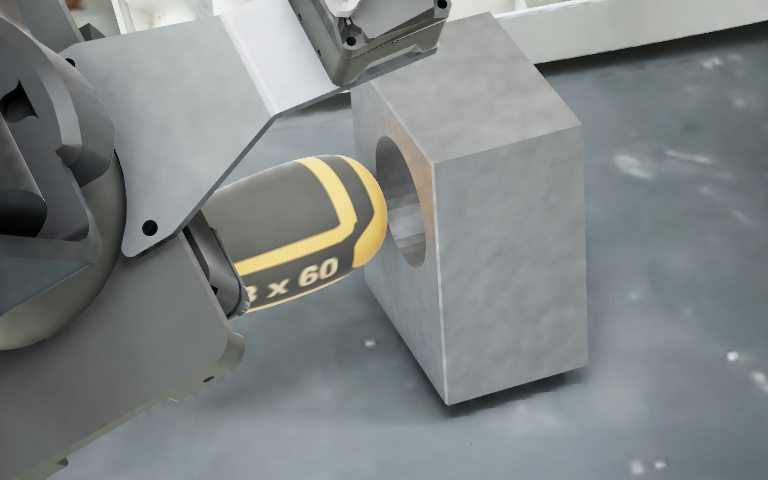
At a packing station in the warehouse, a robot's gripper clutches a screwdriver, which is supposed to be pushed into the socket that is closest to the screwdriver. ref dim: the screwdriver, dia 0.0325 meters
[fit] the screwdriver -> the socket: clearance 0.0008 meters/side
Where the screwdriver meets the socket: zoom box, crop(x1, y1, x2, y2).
crop(130, 50, 480, 400)
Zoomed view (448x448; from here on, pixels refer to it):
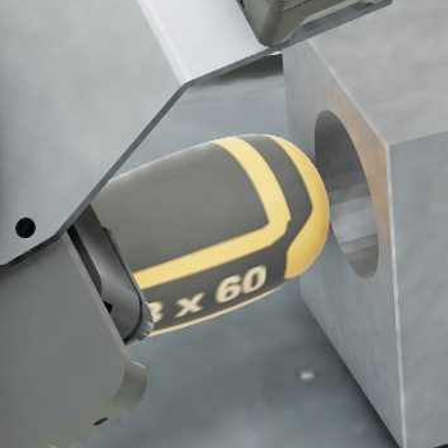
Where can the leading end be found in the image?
x=313, y=189
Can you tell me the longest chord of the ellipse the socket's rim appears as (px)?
176
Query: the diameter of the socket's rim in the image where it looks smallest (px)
47
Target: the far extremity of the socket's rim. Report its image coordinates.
x=323, y=200
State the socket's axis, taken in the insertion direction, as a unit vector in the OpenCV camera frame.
[0.93, -0.25, 0.26]
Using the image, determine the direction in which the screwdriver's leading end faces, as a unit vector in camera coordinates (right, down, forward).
[0.84, -0.31, 0.44]
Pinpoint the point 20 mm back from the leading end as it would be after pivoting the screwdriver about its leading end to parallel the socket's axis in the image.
x=218, y=214
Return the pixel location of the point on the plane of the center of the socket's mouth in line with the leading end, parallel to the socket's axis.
x=322, y=187
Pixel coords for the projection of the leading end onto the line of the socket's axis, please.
x=337, y=197
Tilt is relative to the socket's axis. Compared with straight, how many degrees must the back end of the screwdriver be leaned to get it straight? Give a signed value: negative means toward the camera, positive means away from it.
+11°
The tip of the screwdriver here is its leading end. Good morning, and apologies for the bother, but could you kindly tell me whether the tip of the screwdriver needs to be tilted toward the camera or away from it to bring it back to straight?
Toward
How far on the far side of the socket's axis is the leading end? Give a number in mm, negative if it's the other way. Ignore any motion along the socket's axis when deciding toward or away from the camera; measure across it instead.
15.2
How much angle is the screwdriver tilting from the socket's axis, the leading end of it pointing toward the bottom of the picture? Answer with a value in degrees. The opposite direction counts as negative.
-5
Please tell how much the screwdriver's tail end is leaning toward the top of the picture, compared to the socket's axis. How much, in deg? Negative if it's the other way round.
-5
